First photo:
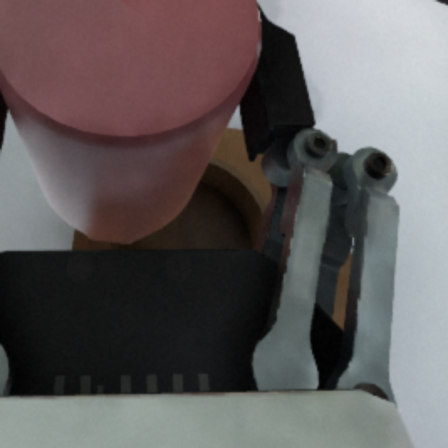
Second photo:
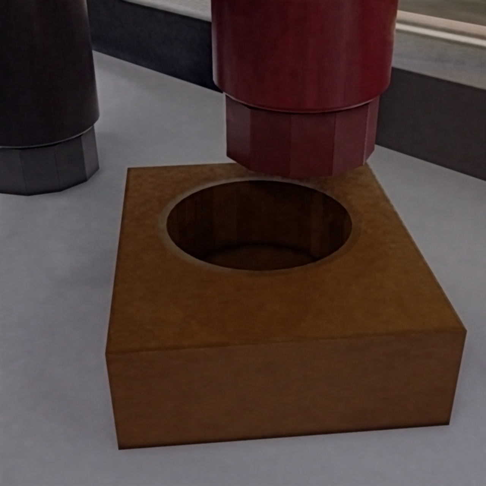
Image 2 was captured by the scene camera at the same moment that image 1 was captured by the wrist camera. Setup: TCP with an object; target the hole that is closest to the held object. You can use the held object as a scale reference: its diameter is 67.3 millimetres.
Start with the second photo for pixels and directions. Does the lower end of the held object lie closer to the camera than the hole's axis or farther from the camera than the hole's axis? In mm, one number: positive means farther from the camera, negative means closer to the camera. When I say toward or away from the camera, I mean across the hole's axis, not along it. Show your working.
The second photo: bottom at [297, 145], hole at [258, 220]
The first photo: bottom at [118, 172], hole at [192, 234]
Let g be the gap along the axis, d the offset away from the second photo's camera, and s the offset to the right in the second photo
s ≈ 14.6 mm
In the second photo it looks 30.4 mm out along the axis: 0.88 g + 0.48 d - 0.02 s = 30.4
In the first photo it looks -41.4 mm across the axis (right is positive): -0.93 d - 0.38 s = -41.4
Solving: g = 13.8 mm, d = 38.6 mm
=> 38.6
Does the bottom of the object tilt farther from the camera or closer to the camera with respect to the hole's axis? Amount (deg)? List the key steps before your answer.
Bottom at [297, 145]
50 mm back along its center line: [302, 19]
If it were straight, that would be at [301, 18]
The difference has a component of 0.4 px closer to the camera
At about 0.65 px/mm, that's 0.4 / 0.65 = 0.6 mm
Its top leans asin(0.6 / 50) = 1° that way, so its bottom points farther from the camera
=> farther, 1°
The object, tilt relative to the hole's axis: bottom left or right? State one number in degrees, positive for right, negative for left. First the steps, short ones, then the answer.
Bottom at [297, 145]
50 mm back along its center line: [302, 19]
If it were straight, that would be at [301, 18]
The difference has a component of 0.8 px right
At about 2.73 px/mm, that's 0.8 / 2.73 = 0.3 mm
Its top leans asin(0.3 / 50) = 0° that way
=> 0
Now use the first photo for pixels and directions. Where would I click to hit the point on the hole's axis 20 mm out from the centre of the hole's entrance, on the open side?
[198, 225]
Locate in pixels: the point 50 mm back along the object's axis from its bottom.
[119, 131]
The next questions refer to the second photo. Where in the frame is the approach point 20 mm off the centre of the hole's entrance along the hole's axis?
[258, 170]
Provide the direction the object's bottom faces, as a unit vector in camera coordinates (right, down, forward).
[0.01, 0.85, 0.52]
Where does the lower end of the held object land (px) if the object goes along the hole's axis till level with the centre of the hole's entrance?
[297, 175]
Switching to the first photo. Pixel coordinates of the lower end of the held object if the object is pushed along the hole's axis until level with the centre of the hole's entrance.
[118, 180]
